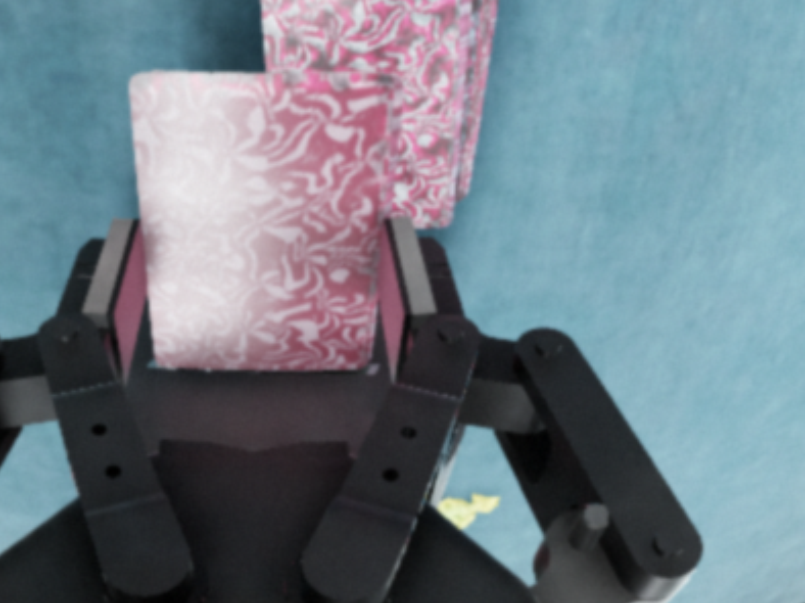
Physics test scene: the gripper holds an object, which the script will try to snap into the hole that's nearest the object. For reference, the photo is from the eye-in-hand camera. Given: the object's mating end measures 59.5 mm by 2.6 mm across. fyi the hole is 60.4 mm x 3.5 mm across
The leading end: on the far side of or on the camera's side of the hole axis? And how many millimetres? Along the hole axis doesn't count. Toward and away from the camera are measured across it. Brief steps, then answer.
Leading end at [263, 369], hole at [263, 368]
Gap along the axis ≈ 3.3 mm
Pushed straight in, it lands at [263, 377]
Its miss has a component of 9.1 px towards the camera
Scale that way ≈ 2.57 px/mm
Offset = 9.1 / 2.57 = 3.5 mm
Answer: Camera's side, 3.5 mm

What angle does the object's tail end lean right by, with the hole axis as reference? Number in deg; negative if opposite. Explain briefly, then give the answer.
Leading end at [263, 369]
50 mm back along its center line: [267, 226]
If it were straight, that would be at [267, 229]
The difference has a component of 0.3 px left
At about 4.21 px/mm, that's 0.3 / 4.21 = 0.1 mm
Its tail end leans asin(0.1 / 50) = 0° that way
Answer: 0

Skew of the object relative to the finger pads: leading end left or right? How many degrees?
Left, 1°

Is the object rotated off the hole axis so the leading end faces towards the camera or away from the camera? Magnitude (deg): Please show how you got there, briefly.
If it were straight, the object would be seen about 42° from end-on
It's seen about 44° from end-on
Its tail end leans 44 - 42 = 2° away from the camera, so its leading end points towards the camera
Answer: Towards, 2°

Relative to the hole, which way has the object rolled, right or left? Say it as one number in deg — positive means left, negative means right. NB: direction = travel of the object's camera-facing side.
-1
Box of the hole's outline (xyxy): [156, 358, 371, 373]
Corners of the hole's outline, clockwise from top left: [158, 358], [370, 365], [371, 373], [156, 367]
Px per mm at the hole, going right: 3.6
